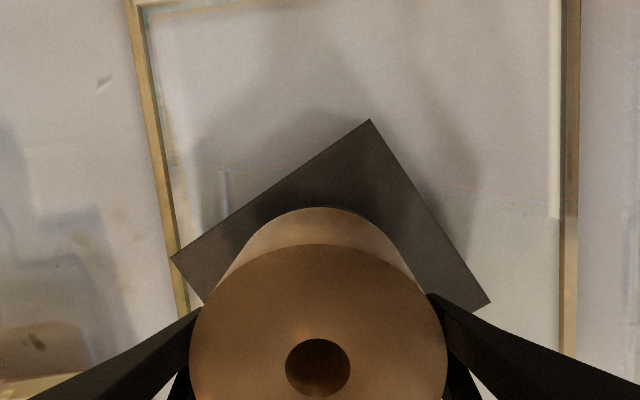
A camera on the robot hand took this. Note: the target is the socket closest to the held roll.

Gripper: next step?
Tilt the held roll's tail end 4° to the left, pivoting on its leading end. Move the held roll 4 mm away from the viewer. Then push it straight in.

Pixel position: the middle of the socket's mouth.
[322, 280]

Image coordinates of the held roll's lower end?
[319, 293]

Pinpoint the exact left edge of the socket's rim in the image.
[247, 263]

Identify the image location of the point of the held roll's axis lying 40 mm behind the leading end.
[318, 352]

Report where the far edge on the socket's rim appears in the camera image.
[308, 348]

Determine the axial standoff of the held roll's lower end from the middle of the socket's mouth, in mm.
23 mm

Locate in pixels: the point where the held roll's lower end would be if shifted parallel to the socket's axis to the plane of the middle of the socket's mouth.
[324, 272]

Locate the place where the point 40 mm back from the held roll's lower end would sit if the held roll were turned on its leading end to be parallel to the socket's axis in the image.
[307, 351]

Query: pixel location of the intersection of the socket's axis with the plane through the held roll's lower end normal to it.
[317, 302]
